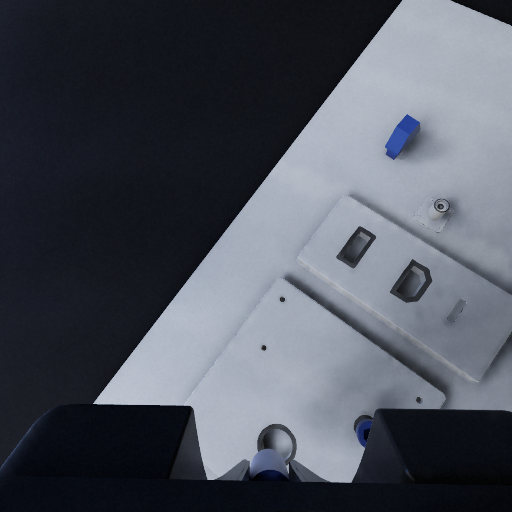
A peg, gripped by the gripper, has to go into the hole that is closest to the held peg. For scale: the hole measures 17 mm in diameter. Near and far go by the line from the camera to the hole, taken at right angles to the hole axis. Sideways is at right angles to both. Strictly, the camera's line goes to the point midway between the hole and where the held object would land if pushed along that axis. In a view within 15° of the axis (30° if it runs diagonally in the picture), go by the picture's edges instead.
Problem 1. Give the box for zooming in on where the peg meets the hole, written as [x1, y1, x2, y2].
[230, 392, 350, 512]
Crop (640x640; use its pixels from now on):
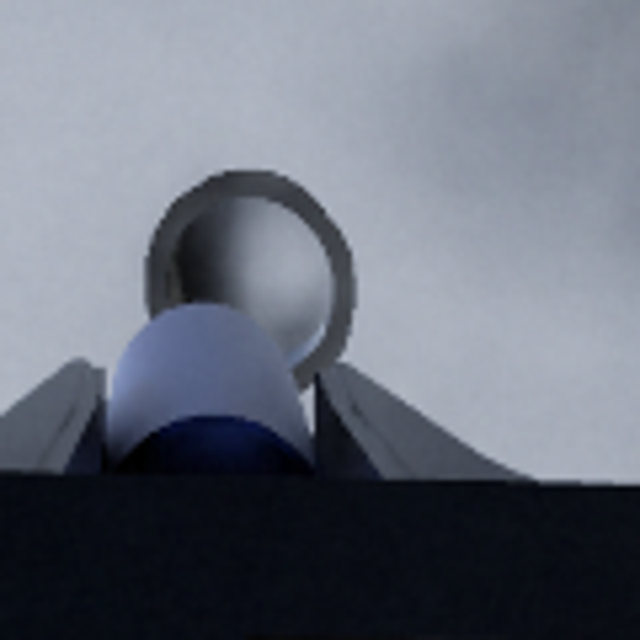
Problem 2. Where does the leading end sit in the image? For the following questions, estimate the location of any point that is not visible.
x=203, y=407
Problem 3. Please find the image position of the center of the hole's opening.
x=249, y=287
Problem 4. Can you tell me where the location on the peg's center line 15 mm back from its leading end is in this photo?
x=206, y=445
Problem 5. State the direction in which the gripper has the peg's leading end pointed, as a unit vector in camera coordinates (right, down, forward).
[0.01, 0.34, 0.94]
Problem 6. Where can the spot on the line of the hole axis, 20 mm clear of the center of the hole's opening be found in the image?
x=226, y=344
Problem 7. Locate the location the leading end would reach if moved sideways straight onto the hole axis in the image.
x=204, y=399
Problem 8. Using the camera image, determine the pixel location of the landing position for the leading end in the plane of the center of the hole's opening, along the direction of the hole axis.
x=249, y=293
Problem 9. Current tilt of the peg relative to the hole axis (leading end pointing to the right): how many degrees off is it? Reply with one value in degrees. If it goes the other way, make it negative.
-5
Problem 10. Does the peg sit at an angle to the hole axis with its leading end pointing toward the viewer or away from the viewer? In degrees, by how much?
9 degrees away
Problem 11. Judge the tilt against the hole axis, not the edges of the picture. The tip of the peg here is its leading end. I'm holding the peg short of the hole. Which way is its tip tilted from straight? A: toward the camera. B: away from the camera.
B
